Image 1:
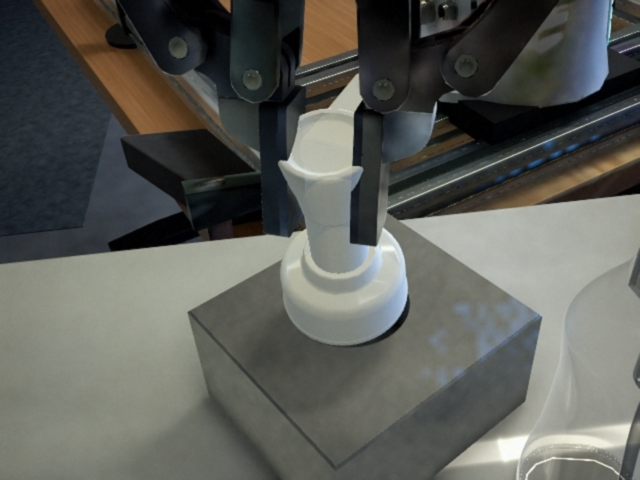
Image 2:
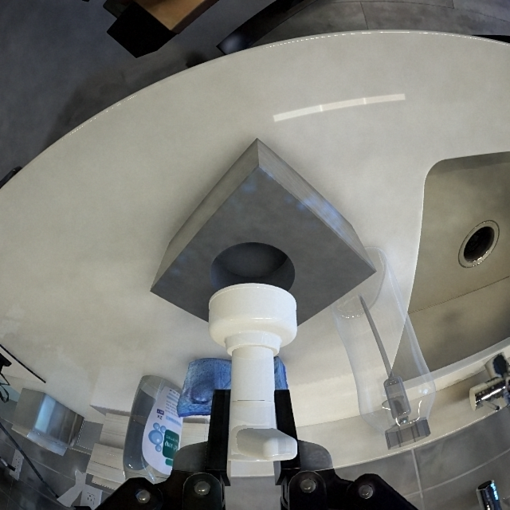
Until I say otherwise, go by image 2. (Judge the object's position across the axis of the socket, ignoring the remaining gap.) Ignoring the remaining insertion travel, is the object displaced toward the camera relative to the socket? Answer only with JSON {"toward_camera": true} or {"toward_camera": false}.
{"toward_camera": false}
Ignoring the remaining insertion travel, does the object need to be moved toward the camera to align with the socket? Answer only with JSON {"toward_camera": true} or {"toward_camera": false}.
{"toward_camera": true}
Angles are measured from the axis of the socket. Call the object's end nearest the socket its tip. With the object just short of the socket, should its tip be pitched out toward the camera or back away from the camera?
Back away from the camera
